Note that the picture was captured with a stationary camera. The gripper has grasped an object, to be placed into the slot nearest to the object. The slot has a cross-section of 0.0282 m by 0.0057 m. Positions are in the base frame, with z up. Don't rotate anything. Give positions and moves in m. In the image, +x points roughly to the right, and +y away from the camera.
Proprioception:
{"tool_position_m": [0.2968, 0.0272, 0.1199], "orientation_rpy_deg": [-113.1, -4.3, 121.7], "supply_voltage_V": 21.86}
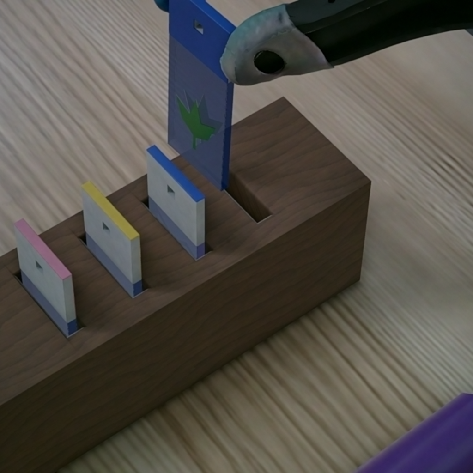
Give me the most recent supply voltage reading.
21.86 V

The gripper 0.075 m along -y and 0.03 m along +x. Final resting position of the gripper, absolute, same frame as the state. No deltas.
[0.3268, -0.0478, 0.1199]

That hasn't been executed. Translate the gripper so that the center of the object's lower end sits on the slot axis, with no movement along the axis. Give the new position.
[0.3090, 0.0189, 0.1199]
